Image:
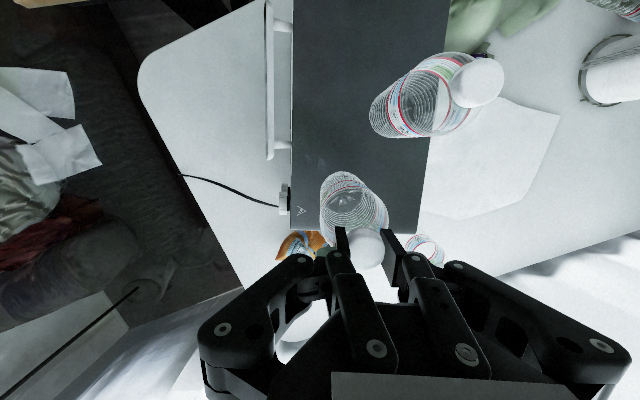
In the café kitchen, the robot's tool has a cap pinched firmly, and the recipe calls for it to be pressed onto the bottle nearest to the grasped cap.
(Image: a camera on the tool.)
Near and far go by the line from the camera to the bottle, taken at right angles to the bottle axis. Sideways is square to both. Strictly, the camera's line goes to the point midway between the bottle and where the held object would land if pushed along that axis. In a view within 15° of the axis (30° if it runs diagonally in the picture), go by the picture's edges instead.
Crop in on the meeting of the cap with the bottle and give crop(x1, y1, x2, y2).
crop(300, 160, 400, 260)
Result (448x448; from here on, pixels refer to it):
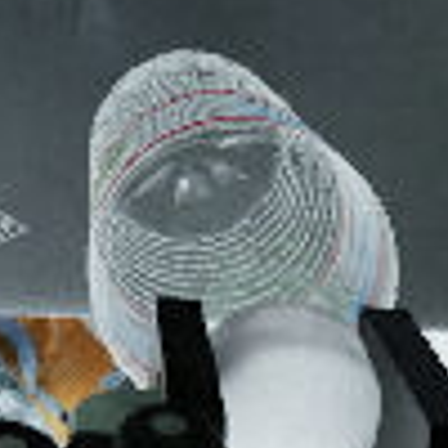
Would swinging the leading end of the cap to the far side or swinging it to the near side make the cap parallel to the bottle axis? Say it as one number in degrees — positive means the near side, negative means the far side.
-9
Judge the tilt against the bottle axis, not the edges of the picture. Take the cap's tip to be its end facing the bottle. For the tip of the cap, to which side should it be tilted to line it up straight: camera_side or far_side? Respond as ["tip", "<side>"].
["tip", "far_side"]
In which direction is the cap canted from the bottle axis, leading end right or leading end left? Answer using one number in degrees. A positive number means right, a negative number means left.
3
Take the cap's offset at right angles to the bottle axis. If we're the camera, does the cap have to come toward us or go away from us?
away from us
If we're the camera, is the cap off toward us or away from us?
toward us
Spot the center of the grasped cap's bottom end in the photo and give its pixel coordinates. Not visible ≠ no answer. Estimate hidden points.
(279, 378)
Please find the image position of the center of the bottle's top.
(269, 345)
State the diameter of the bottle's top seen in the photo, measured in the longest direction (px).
165
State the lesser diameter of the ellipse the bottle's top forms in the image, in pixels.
149
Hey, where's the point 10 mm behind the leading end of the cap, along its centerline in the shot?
(290, 418)
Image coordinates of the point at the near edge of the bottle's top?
(241, 272)
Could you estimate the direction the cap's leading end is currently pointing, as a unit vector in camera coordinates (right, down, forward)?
[0.01, -0.40, 0.92]
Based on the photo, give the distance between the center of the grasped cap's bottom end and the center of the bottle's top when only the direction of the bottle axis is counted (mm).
20.4
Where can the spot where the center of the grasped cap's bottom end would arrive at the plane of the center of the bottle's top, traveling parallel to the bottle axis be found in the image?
(260, 327)
